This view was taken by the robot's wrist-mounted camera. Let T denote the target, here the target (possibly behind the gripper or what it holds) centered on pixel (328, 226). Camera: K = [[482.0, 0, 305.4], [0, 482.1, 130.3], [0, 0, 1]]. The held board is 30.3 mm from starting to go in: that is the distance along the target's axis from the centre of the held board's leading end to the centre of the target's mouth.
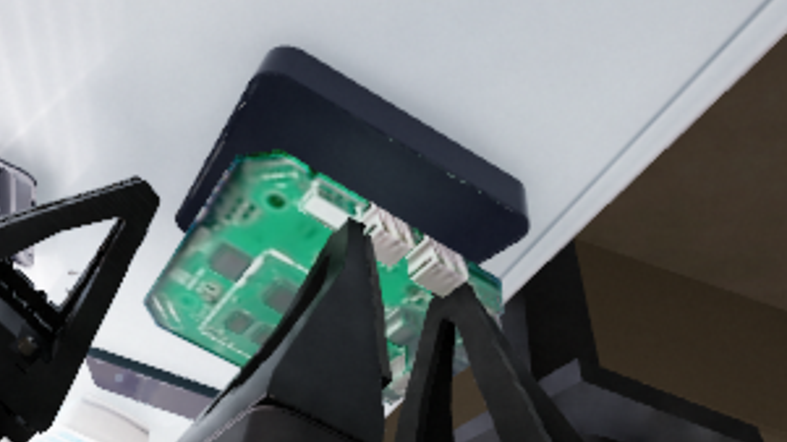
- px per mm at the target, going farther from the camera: 1.5
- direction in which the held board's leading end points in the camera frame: [0.15, -0.50, 0.85]

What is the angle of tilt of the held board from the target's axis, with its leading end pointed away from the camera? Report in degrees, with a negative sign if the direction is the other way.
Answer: 11

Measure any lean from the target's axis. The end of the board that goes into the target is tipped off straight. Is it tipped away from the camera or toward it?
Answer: away
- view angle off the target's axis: 52°
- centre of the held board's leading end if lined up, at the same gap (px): (310, 292)

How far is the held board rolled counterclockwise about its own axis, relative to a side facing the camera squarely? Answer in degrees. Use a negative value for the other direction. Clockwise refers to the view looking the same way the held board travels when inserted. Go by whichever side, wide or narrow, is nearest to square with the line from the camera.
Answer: -24

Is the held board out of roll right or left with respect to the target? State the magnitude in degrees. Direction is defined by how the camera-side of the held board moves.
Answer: right, 1°
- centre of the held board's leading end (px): (309, 303)

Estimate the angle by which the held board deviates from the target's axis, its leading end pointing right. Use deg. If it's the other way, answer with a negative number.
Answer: -4

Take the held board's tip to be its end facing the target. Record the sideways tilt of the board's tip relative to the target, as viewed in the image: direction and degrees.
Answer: Left, 4°
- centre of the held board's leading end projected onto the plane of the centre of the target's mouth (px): (327, 237)

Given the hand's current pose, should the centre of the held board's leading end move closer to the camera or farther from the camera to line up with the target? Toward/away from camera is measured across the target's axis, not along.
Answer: closer
